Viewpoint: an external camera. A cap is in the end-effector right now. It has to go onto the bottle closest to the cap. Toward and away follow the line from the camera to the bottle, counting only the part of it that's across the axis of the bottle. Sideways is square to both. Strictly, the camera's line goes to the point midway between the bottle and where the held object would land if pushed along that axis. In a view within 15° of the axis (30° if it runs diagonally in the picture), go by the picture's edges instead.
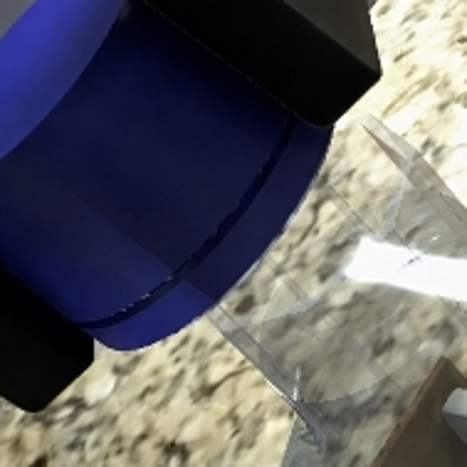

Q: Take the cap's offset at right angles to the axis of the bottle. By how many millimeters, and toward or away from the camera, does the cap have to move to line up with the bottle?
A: 1.6 mm away from the camera.

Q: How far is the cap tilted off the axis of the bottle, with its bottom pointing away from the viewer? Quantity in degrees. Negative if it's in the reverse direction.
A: -8

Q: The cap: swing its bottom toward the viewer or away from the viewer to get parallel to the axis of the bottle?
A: Away

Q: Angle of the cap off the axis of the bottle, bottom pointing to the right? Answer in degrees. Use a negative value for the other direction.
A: +9

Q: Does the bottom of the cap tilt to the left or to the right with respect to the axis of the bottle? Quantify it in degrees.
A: 9° right

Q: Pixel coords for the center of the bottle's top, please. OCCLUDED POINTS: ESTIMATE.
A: (297, 217)

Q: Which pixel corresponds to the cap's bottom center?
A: (222, 203)

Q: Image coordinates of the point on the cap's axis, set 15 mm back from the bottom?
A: (91, 108)

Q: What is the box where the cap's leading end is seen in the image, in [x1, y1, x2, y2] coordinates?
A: [100, 61, 347, 356]

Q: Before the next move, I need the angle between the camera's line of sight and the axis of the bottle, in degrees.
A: 57

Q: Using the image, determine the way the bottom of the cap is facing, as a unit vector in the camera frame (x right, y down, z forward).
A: [0.63, 0.59, 0.51]

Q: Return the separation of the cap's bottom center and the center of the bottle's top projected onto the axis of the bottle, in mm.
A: 7.6

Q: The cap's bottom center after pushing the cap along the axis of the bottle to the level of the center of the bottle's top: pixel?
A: (270, 254)

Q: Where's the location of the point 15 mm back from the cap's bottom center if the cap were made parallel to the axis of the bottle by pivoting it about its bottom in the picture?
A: (117, 95)
